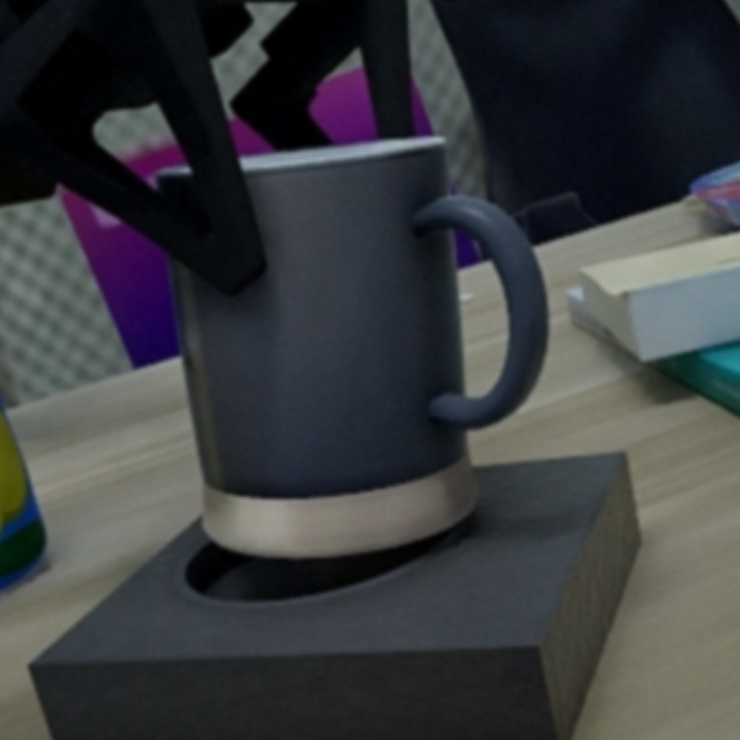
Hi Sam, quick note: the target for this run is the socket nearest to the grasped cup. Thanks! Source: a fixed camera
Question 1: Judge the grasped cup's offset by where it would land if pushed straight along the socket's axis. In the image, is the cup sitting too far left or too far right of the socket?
Right
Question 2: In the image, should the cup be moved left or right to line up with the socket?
Left
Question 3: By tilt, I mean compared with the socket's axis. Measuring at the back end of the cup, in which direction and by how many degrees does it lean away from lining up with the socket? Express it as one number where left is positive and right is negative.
-6°
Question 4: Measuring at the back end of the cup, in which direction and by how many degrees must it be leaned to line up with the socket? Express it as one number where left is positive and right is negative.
+6°
